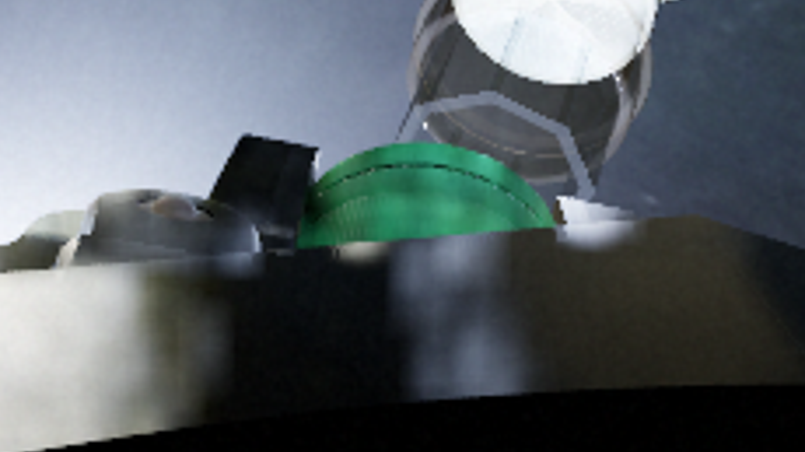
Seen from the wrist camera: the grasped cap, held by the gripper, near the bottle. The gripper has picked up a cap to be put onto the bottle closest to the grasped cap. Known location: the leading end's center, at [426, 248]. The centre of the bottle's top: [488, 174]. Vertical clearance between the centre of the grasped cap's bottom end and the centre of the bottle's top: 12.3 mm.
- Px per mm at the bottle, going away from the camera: 7.5

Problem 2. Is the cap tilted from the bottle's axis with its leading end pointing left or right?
Left

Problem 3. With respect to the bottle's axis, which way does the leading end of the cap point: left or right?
Left

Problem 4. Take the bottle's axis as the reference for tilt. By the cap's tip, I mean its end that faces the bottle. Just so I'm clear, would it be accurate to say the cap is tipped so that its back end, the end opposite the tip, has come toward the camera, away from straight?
Yes

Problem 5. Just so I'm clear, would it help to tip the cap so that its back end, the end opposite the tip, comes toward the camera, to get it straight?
No
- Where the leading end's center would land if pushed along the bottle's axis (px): [457, 164]
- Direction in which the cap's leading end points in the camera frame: [0.08, -0.63, 0.77]
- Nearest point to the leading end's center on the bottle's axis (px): [459, 258]
